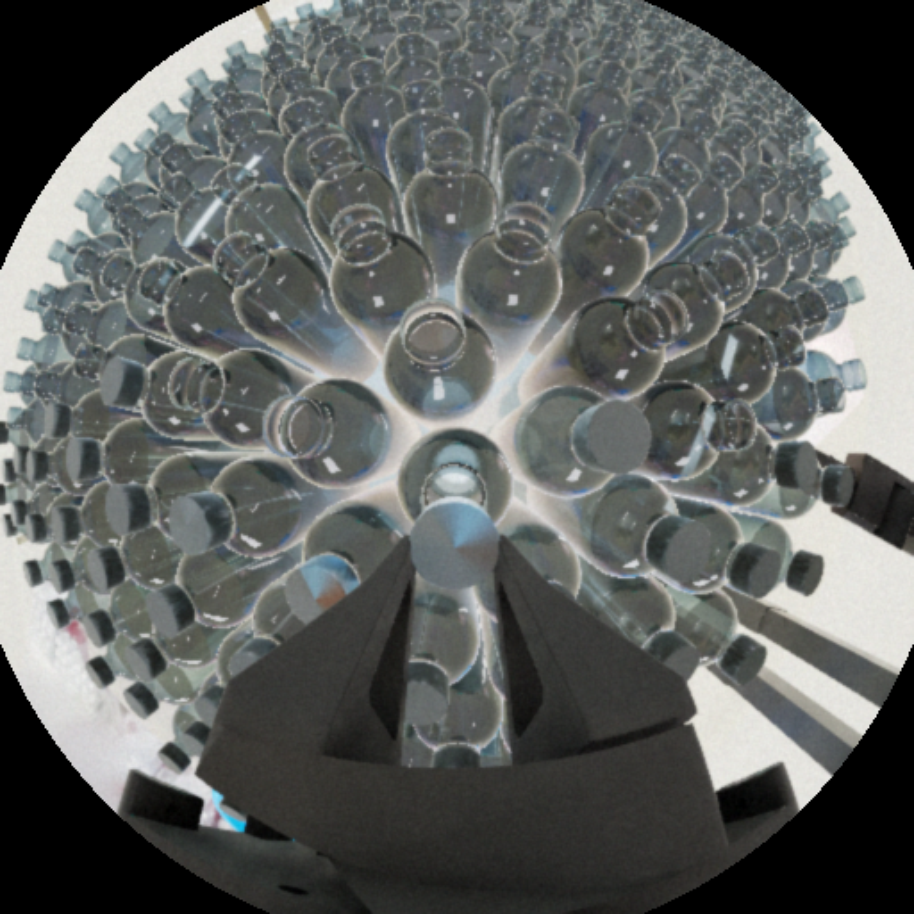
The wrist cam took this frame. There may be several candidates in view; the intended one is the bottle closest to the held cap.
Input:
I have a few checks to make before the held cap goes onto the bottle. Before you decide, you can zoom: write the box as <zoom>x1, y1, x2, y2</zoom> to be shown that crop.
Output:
<zoom>320, 360, 560, 600</zoom>
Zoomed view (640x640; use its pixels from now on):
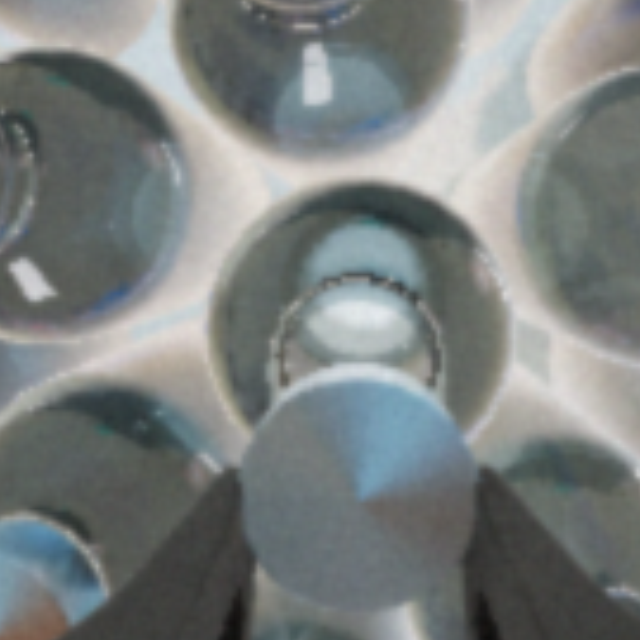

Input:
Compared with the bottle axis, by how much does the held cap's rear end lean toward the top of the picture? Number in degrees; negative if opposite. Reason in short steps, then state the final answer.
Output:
Leading end at [358, 468]
10 mm back along its center line: [358, 486]
If it were straight, that would be at [357, 489]
The difference has a component of 2.3 px toward the top of the picture
At about 7.98 px/mm, that's 2.3 / 7.98 = 0.3 mm
Its rear end leans asin(0.3 / 10) = 2° that way, so its leading end points toward the bottom of the picture
Answer: 2

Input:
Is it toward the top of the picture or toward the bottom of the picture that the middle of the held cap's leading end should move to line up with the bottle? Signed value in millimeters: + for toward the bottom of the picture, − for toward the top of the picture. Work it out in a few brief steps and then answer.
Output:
Leading end at [358, 468], bottle at [357, 375]
Gap along the axis ≈ 4.6 mm
Pushed straight on, it lands at [358, 460]
Its miss has a component of 85.0 px toward the bottom of the picture
Scale that way ≈ 7.27 px/mm
Offset = 85.0 / 7.27 = 11.7 mm
Answer: -11.7

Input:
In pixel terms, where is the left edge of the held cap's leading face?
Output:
[252, 468]

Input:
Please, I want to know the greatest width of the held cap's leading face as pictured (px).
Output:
211

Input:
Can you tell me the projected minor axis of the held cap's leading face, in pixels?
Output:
204

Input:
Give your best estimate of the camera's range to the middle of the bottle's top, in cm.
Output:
12.2 cm

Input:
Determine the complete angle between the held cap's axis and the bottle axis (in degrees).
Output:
2
